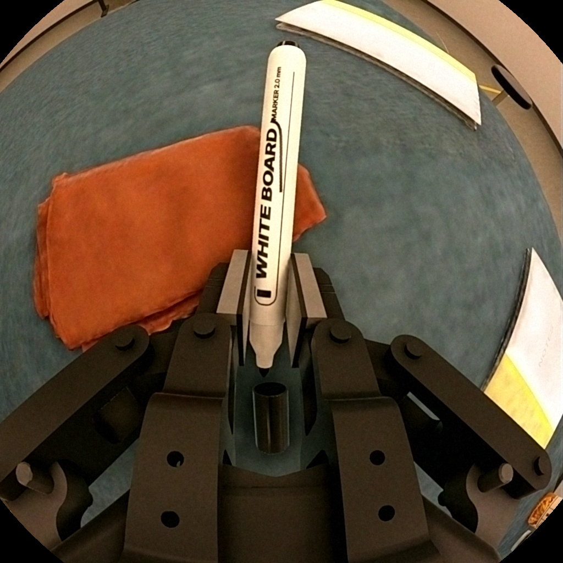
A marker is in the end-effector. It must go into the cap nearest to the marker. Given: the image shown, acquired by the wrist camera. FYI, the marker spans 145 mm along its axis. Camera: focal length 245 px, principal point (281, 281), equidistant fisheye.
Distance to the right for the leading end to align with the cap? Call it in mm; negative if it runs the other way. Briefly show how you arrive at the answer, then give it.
Leading end at (263, 376), cap at (270, 388)
Gap along the axis ≈ 5.1 mm
Pushed straight in, it lands at (264, 386)
Its miss has a component of 5.9 px to the left
Scale that way ≈ 2.34 px/mm
Offset = 5.9 / 2.34 = 2.5 mm
=> 2.5
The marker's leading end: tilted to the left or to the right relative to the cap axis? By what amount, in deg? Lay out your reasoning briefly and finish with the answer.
Leading end at (263, 376)
50 mm back along its center line: (270, 257)
If it were straight, that would be at (260, 257)
The difference has a component of 9.9 px to the right
At about 2.59 px/mm, that's 9.9 / 2.59 = 3.8 mm
Its tail end leans asin(3.8 / 50) = 4° that way, so its leading end points to the left
=> left, 4°
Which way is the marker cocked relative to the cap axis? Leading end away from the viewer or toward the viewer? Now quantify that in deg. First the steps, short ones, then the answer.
If it were straight, the marker would be seen about 67° from end-on
It's seen about 57° from end-on
Its tail end leans 67 - 57 = 10° toward the viewer, so its leading end points away from the viewer
=> away, 10°
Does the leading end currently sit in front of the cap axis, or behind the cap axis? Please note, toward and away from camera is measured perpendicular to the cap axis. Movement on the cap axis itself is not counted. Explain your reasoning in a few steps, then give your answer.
Leading end at (263, 376), cap at (270, 388)
Gap along the axis ≈ 5.1 mm
Pushed straight in, it lands at (264, 386)
Its miss has a component of 2.2 px away from the viewer
Scale that way ≈ 0.97 px/mm
Offset = 2.2 / 0.97 = 2.3 mm
=> behind
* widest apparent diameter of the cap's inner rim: 31 px
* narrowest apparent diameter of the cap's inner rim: 13 px
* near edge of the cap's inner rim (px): (270, 395)
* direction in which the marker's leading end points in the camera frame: [-0.07, 0.98, 0.19]
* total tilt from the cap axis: 11°
